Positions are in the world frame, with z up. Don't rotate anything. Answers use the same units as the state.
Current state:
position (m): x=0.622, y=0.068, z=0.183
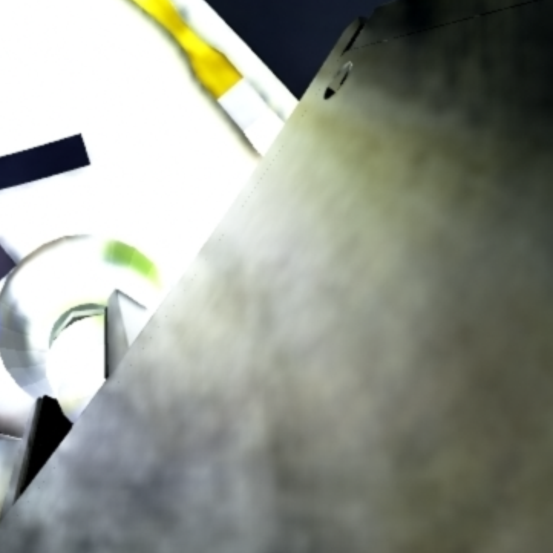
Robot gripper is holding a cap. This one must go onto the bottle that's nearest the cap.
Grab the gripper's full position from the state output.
x=0.622, y=0.068, z=0.183
